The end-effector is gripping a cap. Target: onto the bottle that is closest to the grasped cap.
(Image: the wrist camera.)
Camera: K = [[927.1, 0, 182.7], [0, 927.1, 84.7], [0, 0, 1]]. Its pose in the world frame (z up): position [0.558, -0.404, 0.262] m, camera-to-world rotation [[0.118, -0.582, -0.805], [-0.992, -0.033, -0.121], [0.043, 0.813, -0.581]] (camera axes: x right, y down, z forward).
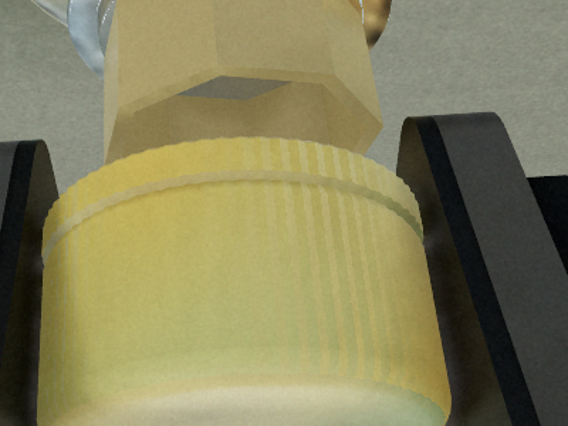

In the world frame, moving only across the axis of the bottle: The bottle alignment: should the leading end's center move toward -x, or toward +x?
-x
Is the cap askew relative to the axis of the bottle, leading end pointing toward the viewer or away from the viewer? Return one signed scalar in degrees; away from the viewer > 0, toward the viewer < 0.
0
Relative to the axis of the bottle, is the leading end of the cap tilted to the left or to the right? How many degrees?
Right, 1°
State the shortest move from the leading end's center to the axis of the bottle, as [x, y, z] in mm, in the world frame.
[-1.5, -1.9, 0.0]
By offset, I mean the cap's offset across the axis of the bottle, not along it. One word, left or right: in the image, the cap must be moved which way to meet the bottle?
right
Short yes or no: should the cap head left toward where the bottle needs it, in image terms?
No
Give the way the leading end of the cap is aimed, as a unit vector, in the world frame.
[0.00, -0.01, -1.00]
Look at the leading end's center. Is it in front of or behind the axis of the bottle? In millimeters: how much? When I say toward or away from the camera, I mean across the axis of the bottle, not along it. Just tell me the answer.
In front, 1.8 mm
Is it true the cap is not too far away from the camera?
Yes
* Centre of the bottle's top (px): (241, 146)
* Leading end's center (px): (230, 234)
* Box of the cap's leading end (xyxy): [44, 134, 418, 305]
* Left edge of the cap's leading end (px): (47, 246)
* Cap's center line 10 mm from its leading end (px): (238, 352)
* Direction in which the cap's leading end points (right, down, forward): [-0.03, -0.81, 0.58]
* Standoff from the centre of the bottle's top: 9.5 mm
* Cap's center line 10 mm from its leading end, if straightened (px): (239, 352)
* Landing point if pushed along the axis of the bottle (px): (222, 137)
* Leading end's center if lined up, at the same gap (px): (250, 242)
